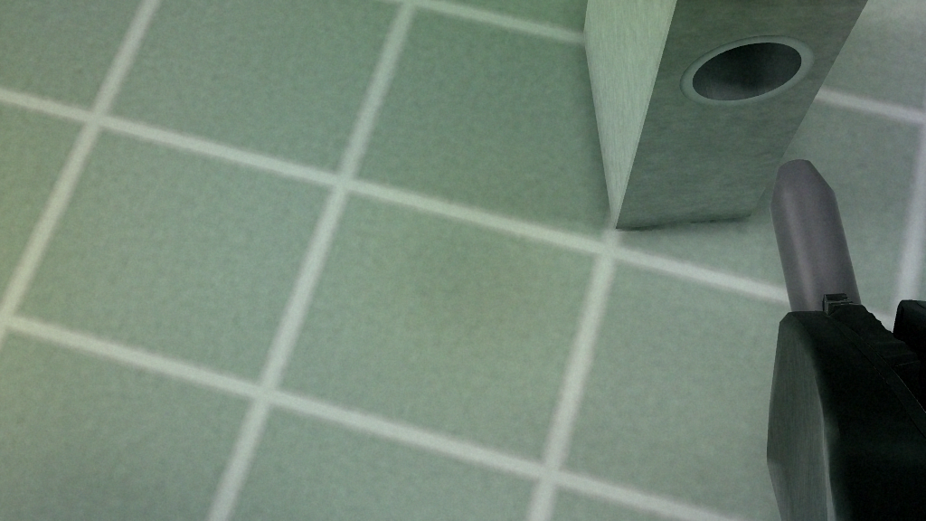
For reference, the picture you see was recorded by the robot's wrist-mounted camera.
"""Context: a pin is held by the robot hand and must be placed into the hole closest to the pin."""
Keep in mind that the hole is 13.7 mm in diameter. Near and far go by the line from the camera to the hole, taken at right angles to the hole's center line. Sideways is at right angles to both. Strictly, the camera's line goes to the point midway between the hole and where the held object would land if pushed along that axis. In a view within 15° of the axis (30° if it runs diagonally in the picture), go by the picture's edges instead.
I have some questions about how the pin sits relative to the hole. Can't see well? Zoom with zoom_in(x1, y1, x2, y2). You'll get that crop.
zoom_in(496, 0, 926, 430)
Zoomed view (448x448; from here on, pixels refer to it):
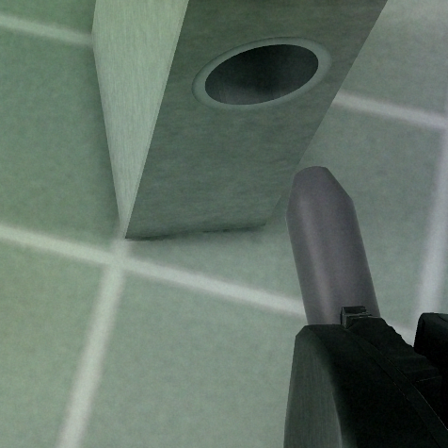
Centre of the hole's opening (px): (261, 76)
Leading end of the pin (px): (310, 172)
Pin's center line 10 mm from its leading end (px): (327, 249)
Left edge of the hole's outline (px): (205, 90)
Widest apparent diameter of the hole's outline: 117 px
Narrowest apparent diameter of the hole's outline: 55 px
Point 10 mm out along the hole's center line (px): (276, 148)
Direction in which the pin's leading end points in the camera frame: [-0.09, -0.93, 0.36]
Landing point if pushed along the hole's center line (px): (290, 82)
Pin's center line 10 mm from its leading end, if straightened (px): (328, 248)

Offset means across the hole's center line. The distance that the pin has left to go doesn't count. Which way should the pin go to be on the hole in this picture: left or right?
left

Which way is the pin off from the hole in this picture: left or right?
right

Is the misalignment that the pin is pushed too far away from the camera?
Yes

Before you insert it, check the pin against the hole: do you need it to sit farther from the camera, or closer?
Closer
